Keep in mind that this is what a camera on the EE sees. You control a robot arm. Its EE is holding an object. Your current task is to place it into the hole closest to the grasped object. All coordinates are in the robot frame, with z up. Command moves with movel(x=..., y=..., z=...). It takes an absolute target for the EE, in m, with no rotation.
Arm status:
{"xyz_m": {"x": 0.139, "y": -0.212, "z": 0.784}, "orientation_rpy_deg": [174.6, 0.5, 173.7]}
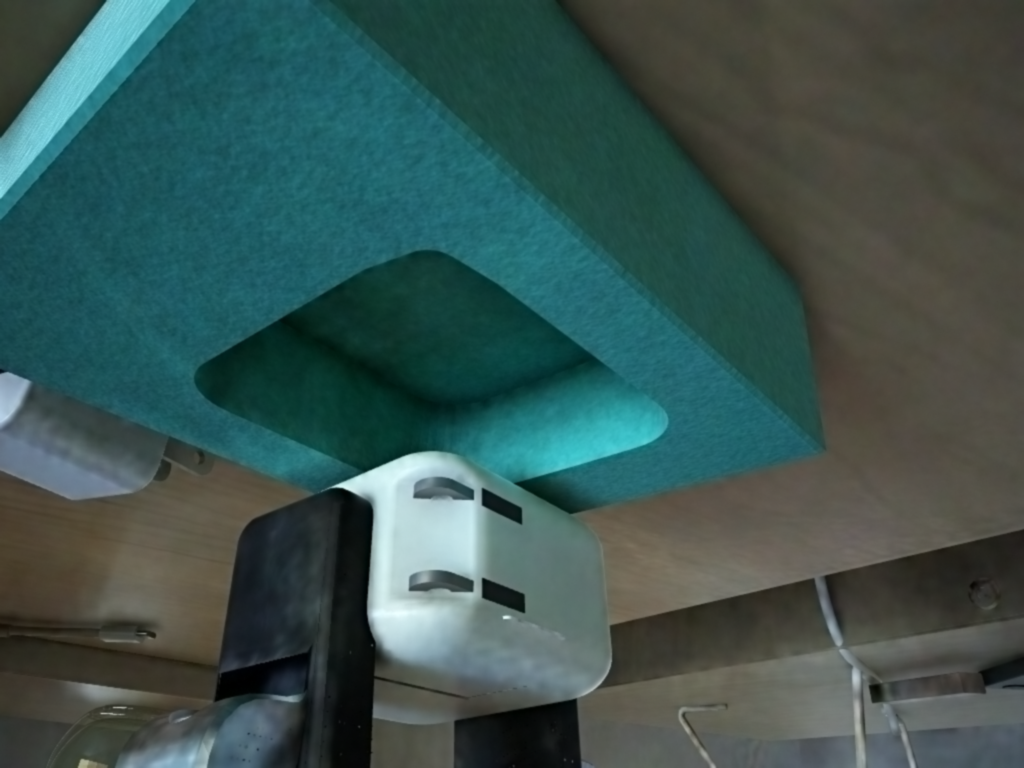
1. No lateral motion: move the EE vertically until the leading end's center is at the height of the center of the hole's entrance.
movel(x=0.139, y=-0.212, z=0.781)

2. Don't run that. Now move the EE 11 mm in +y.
movel(x=0.139, y=-0.201, z=0.784)
